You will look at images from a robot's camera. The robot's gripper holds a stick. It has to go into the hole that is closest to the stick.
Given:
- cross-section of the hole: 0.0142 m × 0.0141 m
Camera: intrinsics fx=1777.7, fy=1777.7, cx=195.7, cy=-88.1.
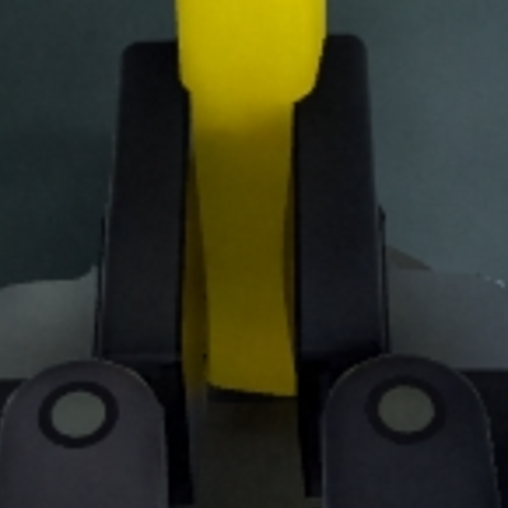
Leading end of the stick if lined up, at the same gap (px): [259, 337]
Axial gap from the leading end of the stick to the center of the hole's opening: 2.4 mm
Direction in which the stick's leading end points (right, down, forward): [0.04, 0.86, 0.50]
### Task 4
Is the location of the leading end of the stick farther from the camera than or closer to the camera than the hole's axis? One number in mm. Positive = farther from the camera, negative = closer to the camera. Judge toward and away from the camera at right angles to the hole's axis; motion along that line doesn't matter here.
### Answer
-3.7
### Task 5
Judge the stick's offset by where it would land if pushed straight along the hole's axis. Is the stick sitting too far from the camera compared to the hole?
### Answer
No
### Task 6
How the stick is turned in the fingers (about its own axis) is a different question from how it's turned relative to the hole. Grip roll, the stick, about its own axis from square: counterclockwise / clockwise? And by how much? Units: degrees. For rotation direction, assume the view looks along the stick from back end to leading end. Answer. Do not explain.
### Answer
10° clockwise
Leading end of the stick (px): [262, 360]
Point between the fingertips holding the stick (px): [249, 110]
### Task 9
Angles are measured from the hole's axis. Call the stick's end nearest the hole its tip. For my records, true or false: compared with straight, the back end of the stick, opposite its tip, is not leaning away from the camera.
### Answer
True
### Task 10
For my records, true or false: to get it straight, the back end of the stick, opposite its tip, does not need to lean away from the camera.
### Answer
False
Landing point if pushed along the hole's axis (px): [264, 379]
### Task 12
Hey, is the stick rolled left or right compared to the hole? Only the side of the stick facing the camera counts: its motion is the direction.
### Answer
Left
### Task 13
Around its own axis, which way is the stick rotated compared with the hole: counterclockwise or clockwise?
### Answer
Clockwise
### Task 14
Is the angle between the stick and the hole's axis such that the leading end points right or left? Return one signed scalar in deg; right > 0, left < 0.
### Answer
-3
